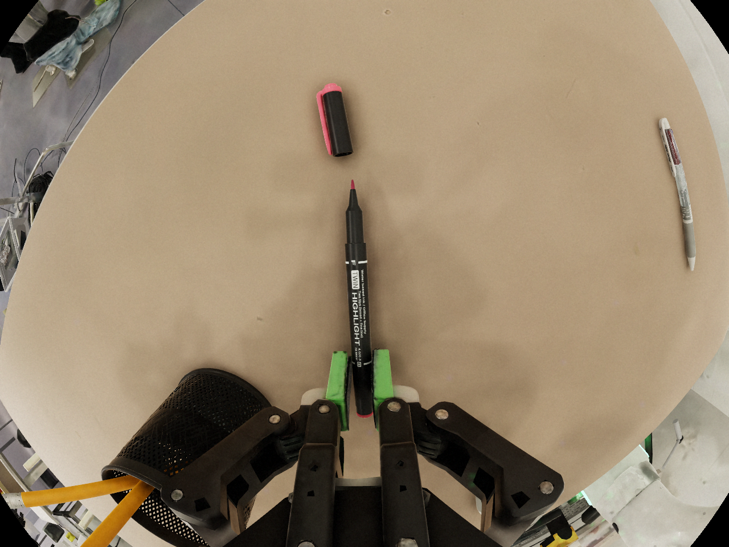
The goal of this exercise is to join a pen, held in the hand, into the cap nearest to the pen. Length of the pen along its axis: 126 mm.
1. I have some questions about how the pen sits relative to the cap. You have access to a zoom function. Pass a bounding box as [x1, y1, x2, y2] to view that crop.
[300, 130, 410, 240]
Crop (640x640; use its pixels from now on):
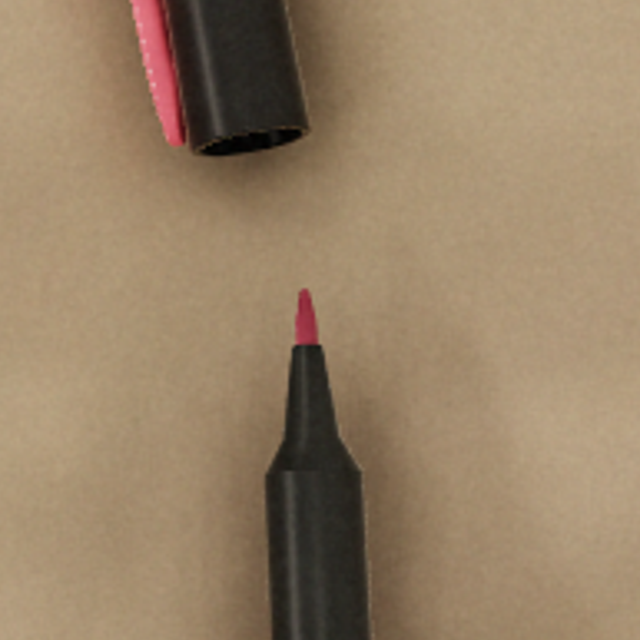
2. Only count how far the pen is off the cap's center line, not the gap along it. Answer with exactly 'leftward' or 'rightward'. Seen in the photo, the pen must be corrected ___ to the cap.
leftward
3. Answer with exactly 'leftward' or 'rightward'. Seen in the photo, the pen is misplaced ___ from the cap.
rightward
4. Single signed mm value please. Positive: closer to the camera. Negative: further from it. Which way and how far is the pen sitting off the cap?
3.2
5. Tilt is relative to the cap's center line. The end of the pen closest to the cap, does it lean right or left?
It leans right.
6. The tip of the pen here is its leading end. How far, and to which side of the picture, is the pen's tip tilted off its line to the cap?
8° to the right
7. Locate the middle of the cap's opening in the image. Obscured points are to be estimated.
[251, 142]
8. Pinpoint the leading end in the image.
[304, 288]
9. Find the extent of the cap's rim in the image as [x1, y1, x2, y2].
[200, 129, 301, 155]
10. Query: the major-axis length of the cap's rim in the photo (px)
102 px
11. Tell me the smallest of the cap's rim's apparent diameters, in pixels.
19 px
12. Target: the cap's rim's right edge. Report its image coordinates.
[301, 133]
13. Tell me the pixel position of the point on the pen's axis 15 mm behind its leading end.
[312, 464]
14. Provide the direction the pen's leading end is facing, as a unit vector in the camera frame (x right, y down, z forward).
[-0.05, -0.99, -0.12]
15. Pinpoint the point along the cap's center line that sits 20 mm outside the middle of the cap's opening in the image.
[292, 367]
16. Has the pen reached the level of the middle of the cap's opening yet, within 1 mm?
No
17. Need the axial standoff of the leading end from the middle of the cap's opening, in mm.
13.8 mm
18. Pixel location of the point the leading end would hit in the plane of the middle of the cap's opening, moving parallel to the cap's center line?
[275, 131]
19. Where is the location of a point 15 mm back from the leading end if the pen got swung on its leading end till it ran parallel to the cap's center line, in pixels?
[336, 462]
